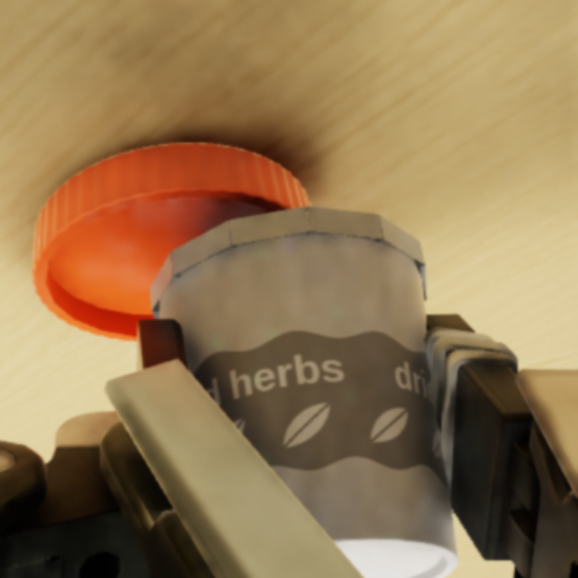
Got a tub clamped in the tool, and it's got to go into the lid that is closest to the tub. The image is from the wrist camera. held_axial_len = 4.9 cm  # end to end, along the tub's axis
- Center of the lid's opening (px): x=177, y=274
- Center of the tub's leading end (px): x=285, y=282
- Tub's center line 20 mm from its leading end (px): x=301, y=391
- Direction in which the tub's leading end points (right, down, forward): [-0.04, -0.86, 0.50]
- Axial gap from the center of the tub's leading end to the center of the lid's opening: 8.3 mm
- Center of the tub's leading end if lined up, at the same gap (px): x=181, y=314
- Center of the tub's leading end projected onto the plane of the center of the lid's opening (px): x=278, y=241

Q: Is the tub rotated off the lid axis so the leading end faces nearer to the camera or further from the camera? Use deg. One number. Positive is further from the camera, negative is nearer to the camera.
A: -1.1

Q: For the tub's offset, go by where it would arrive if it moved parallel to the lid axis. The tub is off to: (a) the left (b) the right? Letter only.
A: b

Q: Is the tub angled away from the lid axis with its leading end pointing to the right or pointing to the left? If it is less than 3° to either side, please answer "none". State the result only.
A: none

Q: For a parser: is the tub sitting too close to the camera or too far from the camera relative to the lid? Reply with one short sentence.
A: It is too close to the camera.

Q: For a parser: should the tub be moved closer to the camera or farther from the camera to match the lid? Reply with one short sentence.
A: It should be moved farther from the camera.
